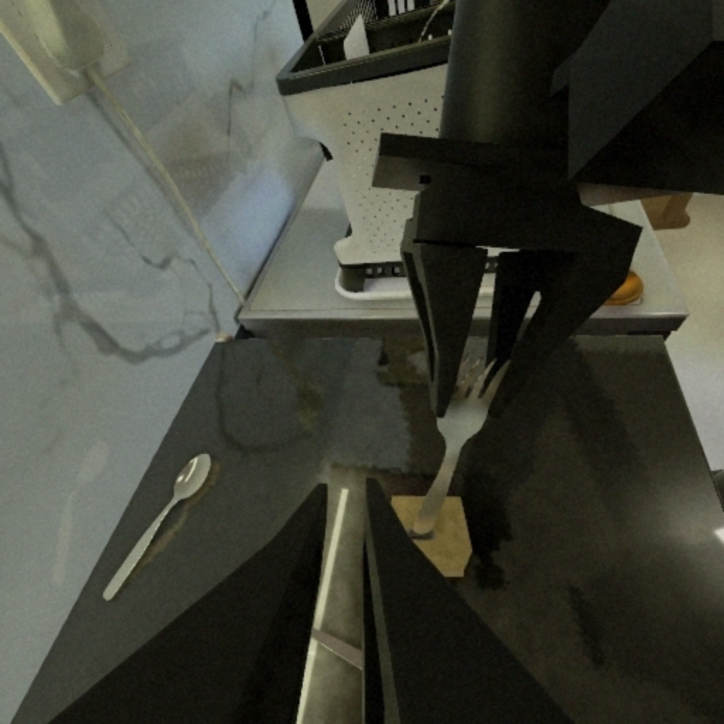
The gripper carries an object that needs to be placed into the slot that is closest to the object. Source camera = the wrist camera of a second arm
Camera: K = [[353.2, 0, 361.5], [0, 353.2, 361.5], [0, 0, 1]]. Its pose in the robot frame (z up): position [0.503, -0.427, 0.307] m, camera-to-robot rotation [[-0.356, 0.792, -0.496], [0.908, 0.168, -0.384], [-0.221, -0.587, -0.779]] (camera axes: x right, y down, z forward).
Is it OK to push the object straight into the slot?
No. Tilt the object's back end 4.2° to the left and 4.0° further from the camera, pivoting on its leading end. Then slide it straight in.

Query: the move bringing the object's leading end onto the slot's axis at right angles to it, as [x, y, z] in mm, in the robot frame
[-0.4, 0.3, -0.2]

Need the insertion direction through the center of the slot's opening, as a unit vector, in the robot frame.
[0.31, -0.11, -0.94]

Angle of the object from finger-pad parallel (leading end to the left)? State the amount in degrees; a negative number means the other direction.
-1.5
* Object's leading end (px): (420, 533)
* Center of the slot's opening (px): (420, 534)
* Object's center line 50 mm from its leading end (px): (433, 501)
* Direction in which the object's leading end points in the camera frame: [-0.05, 0.72, 0.69]
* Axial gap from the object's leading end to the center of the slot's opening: 2.2 mm
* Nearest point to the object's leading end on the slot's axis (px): (421, 532)
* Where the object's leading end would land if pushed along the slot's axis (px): (420, 534)
